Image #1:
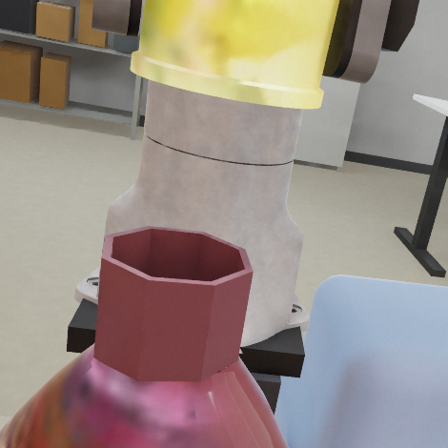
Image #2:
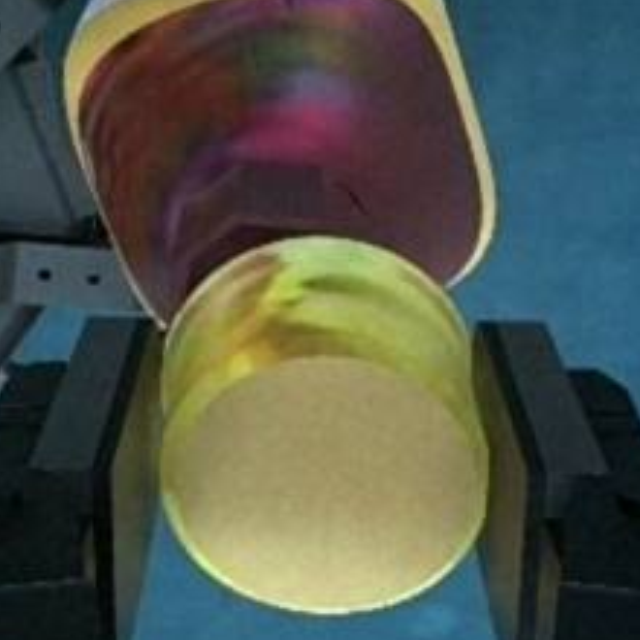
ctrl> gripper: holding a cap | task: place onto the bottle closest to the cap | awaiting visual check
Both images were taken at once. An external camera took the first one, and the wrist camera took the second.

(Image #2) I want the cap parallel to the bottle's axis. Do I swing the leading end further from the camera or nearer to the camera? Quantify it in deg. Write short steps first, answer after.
If it were straight, the cap would be seen about 28° from end-on
It's seen about 27° from end-on
Its rear end leans 28 - 27 = 1° nearer to the camera, so its leading end points further from the camera
Answer: nearer, 1°
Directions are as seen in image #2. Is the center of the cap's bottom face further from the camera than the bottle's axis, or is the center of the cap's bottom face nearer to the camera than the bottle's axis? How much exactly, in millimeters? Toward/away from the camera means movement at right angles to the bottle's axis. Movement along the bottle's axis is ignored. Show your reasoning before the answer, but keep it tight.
Image #2: leading end at [318, 376], bottle at [270, 311]
Image #1: leading end at [228, 89], bottle at [178, 252]
Let g be the gap along the axis, d the offset away from image #2's camera, and s the offset to the right in image #2
s ≈ 5.8 mm
In image #2 it looks 6.6 mm out along the axis: 0.44 g + 0.9 d - 0.03 s = 6.6
In image #1 it looks 29.7 mm out along the axis: 0.93 g - 0.37 d + 0.05 s = 29.7
Solving: g = 29.0 mm, d = -6.6 mm
Answer: nearer, 6.6 mm
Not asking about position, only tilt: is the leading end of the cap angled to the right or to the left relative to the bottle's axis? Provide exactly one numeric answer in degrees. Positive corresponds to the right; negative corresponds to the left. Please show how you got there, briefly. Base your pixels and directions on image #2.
Leading end at [318, 376]
20 mm back along its center line: [320, 473]
If it were straight, that would be at [318, 475]
The difference has a component of 2.2 px to the right
At about 10.48 px/mm, that's 2.2 / 10.48 = 0.2 mm
Its rear end leans asin(0.2 / 20) = 1° that way, so its leading end points to the left
Answer: -1
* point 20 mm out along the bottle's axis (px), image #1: [192, 144]
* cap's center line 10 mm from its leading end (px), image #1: [237, 30]
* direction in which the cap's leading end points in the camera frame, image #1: [-0.22, 0.91, 0.35]
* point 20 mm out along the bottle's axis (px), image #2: [265, 387]
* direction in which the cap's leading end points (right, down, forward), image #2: [-0.03, -0.40, 0.92]
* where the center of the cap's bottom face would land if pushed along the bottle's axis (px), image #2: [318, 264]
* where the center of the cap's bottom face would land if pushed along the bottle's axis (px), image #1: [205, 241]
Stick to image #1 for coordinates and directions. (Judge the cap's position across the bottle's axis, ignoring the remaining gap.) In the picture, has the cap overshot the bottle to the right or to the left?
It has overshot to the right.
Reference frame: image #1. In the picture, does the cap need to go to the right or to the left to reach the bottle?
It needs to go to the left.
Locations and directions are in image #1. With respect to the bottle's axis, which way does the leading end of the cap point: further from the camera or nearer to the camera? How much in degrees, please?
nearer, 1°
